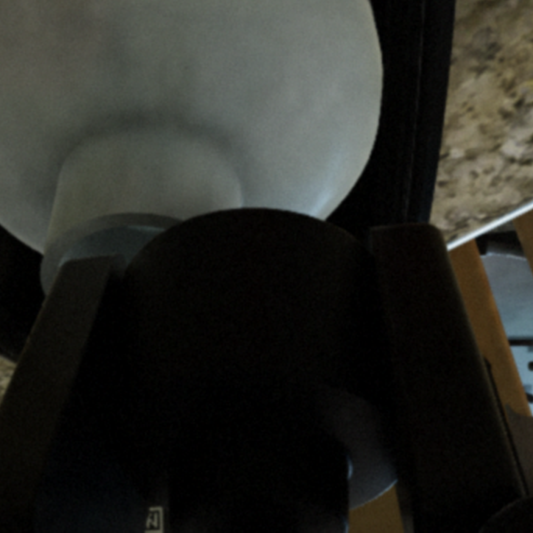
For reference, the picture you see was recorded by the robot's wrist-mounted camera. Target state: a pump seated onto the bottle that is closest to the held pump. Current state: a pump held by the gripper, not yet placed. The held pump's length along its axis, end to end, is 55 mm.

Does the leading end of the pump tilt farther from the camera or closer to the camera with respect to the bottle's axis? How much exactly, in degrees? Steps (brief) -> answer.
If it were straight, the pump would be seen about 51° from end-on
It's seen about 50° from end-on
Its rear end leans 51 - 50 = 1° closer to the camera, so its leading end points farther from the camera
So: 1° farther

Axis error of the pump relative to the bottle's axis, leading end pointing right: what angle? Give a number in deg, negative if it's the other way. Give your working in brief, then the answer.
Leading end at [251, 298]
20 mm back along its center line: [255, 470]
If it were straight, that would be at [256, 472]
The difference has a component of 1.4 px left
At about 11.17 px/mm, that's 1.4 / 11.17 = 0.1 mm
Its rear end leans asin(0.1 / 20) = 0° that way
So: 0

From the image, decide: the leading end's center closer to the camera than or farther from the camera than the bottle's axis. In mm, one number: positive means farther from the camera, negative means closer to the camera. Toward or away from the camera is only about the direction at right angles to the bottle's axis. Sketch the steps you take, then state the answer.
Leading end at [251, 298], bottle at [141, 285]
Gap along the axis ≈ 7.3 mm
Pushed straight on, it lands at [249, 248]
Its miss has a component of 40.4 px closer to the camera
Scale that way ≈ 5.7 px/mm
Offset = 40.4 / 5.7 = 7.1 mm
So: -7.1
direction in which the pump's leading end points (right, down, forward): [0.03, -0.73, 0.69]
